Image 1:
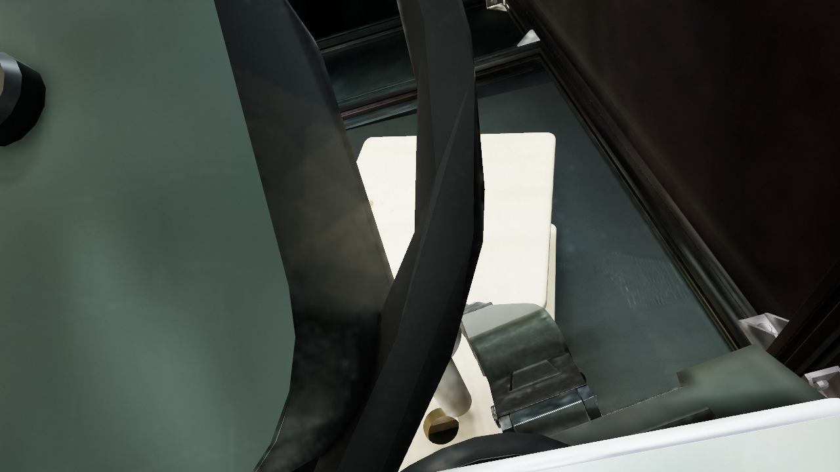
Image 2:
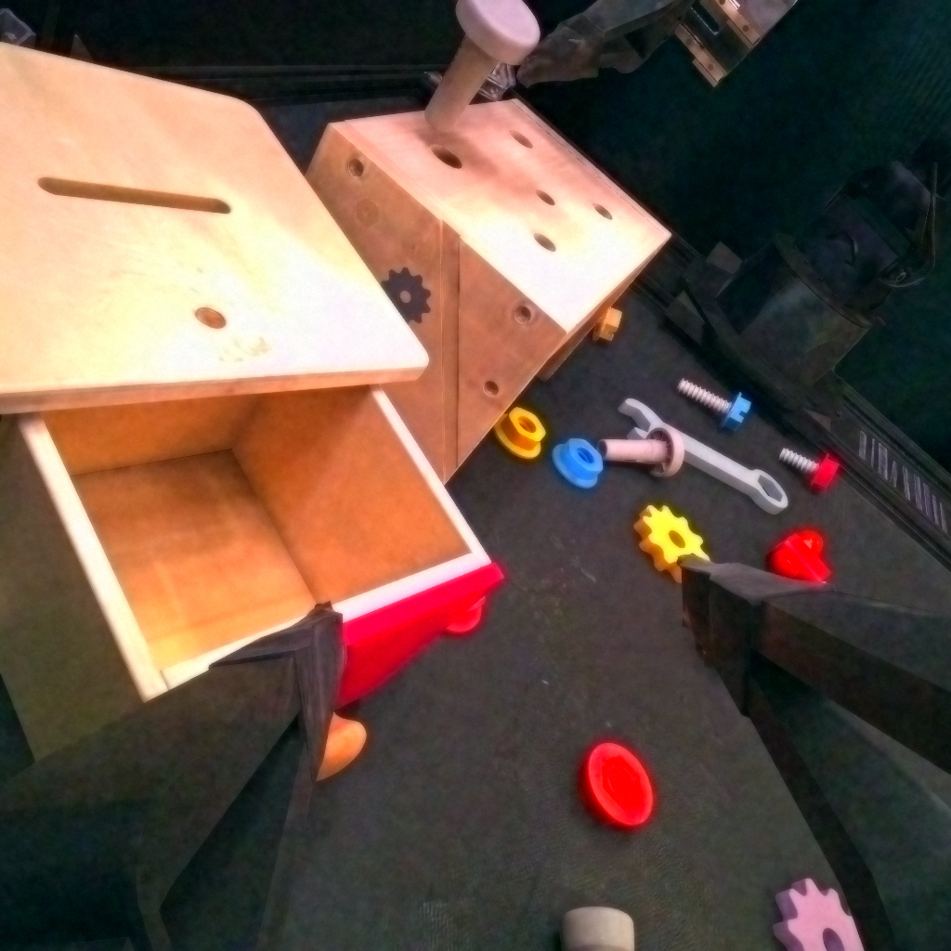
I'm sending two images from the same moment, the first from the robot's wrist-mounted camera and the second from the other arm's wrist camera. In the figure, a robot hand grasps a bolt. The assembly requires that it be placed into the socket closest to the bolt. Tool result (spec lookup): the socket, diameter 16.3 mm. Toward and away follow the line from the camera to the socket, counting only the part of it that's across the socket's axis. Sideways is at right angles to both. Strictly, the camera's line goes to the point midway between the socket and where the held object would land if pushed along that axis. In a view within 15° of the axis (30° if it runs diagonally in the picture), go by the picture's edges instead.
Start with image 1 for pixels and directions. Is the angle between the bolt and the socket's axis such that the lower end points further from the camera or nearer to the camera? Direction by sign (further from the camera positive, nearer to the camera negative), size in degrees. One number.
-14
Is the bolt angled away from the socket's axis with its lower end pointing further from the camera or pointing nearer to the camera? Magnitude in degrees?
14° nearer
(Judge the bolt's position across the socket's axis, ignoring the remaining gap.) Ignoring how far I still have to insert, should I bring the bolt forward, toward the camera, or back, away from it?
I should bring it forward.
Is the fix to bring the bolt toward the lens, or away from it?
Toward the lens, 1 mm.
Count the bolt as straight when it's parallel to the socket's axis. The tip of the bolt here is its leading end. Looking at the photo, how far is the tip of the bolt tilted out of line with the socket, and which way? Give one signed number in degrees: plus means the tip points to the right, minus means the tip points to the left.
4°
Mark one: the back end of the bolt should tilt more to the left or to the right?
right
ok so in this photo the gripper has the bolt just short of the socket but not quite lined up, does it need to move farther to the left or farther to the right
farther to the left
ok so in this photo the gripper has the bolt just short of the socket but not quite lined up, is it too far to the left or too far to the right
too far to the right
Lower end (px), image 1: (457, 403)
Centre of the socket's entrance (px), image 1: (441, 425)
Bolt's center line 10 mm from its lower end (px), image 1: (449, 390)
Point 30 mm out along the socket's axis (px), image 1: (428, 402)
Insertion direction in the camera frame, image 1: [0.21, 0.62, 0.76]
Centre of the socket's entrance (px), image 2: (446, 156)
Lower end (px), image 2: (437, 120)
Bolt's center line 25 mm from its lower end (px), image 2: (466, 74)
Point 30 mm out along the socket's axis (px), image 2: (481, 96)
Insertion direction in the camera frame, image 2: [-0.53, 0.61, 0.60]
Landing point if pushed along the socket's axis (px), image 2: (425, 142)
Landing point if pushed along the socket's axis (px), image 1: (460, 411)
